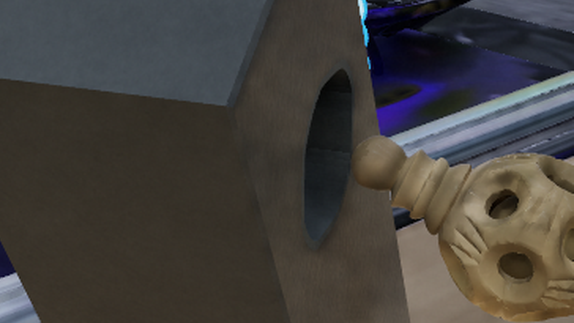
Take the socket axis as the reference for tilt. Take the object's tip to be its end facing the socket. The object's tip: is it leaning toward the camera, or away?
toward

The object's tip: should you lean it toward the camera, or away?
away

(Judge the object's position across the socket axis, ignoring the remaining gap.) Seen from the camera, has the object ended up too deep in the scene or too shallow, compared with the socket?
Too deep

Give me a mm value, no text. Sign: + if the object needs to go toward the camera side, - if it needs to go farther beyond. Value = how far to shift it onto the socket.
2

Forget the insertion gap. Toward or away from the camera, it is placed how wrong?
Too far away from the camera

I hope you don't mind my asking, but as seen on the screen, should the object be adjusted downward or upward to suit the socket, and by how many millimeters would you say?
Downward, 1 mm

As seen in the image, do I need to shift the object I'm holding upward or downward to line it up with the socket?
downward

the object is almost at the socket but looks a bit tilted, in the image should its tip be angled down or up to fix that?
its tip should be angled down.

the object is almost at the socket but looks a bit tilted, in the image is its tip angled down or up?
its tip is angled up.
